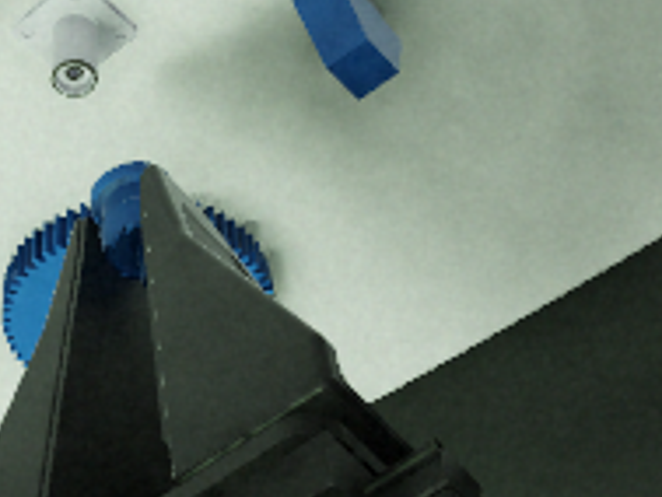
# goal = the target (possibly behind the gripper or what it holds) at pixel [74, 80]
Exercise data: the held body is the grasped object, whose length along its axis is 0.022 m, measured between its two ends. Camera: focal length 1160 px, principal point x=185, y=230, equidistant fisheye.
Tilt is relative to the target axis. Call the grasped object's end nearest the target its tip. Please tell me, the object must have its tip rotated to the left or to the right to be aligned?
To the right.
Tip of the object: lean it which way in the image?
Right
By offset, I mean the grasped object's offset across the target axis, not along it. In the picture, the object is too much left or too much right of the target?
Too much right
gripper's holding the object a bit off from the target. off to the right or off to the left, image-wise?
to the right
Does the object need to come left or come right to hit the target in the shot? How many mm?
Left, 9 mm
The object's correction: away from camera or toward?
Toward the camera.
